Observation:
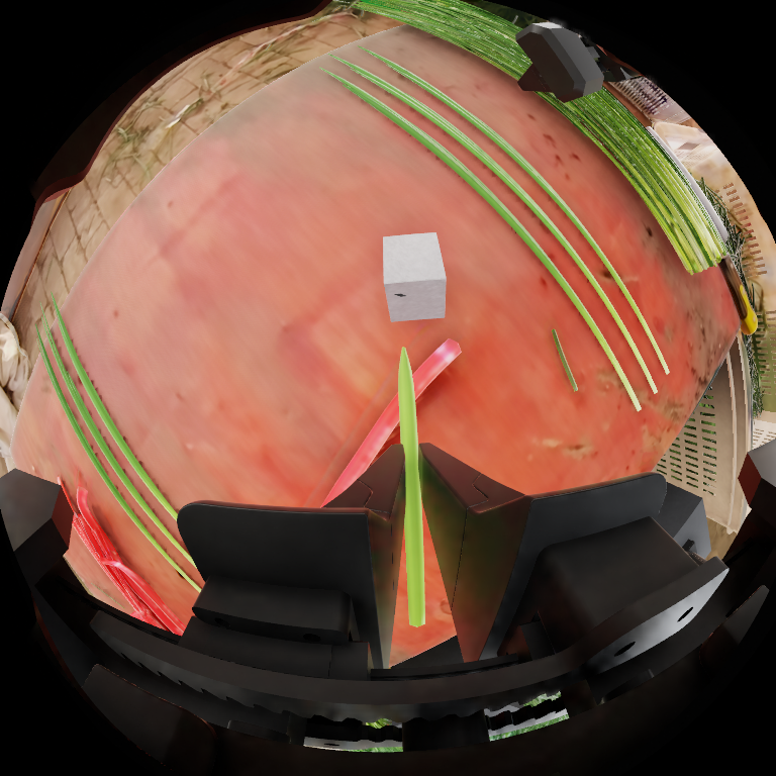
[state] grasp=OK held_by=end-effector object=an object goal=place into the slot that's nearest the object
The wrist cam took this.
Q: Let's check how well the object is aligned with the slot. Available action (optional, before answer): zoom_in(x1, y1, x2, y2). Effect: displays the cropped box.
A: zoom_in(330, 270, 500, 440)
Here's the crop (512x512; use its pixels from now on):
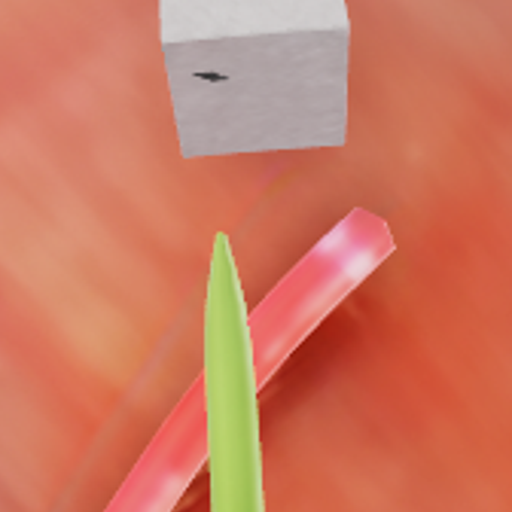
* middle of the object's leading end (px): (220, 232)
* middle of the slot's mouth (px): (212, 76)
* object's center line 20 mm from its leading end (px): (228, 355)
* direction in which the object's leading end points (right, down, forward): [-0.03, -0.89, 0.46]
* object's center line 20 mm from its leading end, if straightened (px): (227, 355)
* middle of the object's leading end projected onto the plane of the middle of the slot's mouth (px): (212, 85)
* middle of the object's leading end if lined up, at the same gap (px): (221, 223)

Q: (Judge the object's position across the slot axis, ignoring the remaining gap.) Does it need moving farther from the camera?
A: No.

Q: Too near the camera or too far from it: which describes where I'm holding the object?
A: Too far from it.

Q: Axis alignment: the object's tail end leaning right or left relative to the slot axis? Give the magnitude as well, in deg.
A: 1 deg right

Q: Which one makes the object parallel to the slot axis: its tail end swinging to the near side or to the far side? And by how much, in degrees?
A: 0 deg
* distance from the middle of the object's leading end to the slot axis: 2.1 mm
